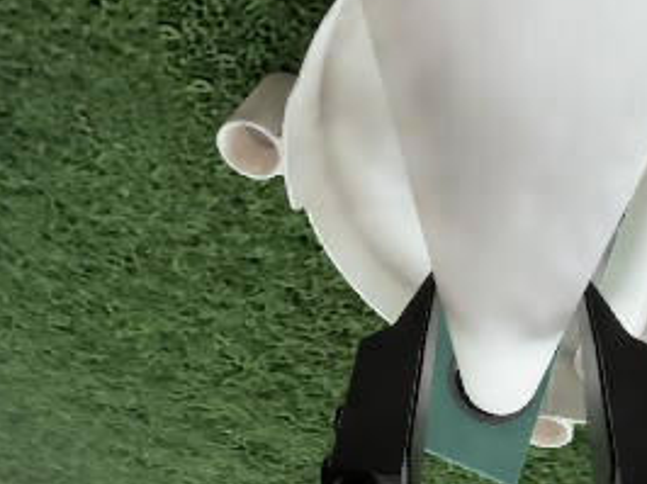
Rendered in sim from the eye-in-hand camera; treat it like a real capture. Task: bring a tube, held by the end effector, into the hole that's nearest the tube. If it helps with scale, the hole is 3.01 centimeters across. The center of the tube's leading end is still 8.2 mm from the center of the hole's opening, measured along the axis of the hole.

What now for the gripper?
Swing the tube's rear end 3° right, pivoting on its leading end. Move the tube 2.2 mm left. Then push it straight in.
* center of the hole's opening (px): (492, 375)
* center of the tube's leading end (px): (499, 373)
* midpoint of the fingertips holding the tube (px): (508, 265)
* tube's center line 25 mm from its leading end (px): (500, 364)
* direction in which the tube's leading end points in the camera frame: [0.06, 0.44, 0.90]
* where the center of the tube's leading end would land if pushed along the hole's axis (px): (498, 376)
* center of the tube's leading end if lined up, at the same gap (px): (494, 373)
